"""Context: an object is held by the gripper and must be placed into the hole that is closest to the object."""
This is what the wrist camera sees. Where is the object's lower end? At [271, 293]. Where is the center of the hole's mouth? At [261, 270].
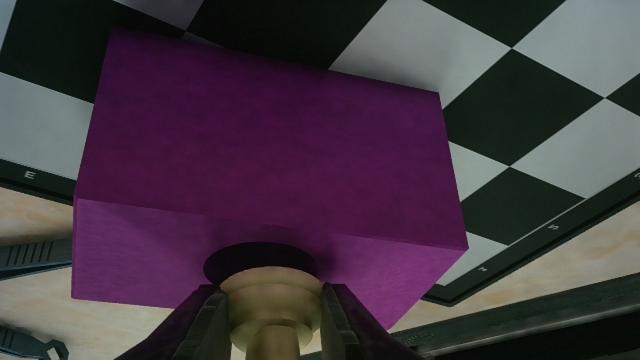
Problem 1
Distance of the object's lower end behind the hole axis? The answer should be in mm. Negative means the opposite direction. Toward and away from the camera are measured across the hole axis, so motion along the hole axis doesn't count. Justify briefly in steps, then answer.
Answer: Leading end at [271, 293], hole at [261, 270]
Gap along the axis ≈ 5.0 mm
Pushed straight in, it lands at [271, 274]
Its miss has a component of 3.3 px away from the viewer
Scale that way ≈ 2.05 px/mm
Offset = 3.3 / 2.05 = 1.6 mm
So: 1.6
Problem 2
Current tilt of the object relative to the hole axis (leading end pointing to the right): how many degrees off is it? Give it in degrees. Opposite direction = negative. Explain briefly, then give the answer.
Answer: Leading end at [271, 293]
10 mm back along its center line: [271, 334]
If it were straight, that would be at [271, 335]
The difference has a component of 0.4 px to the right
At about 4.59 px/mm, that's 0.4 / 4.59 = 0.1 mm
Its back end leans asin(0.1 / 10) = 1° that way, so its leading end points to the left
So: -1
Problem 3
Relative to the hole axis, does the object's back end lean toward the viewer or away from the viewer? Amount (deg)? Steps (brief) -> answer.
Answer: If it were straight, the object would be seen about 64° from end-on
It's seen about 61° from end-on
Its back end leans 64 - 61 = 3° toward the viewer, so its leading end points away from the viewer
So: toward, 3°
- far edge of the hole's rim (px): [261, 296]
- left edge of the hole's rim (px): [203, 270]
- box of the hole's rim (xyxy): [203, 241, 318, 296]
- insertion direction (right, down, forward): [-0.03, -0.81, 0.59]
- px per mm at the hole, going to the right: 4.4
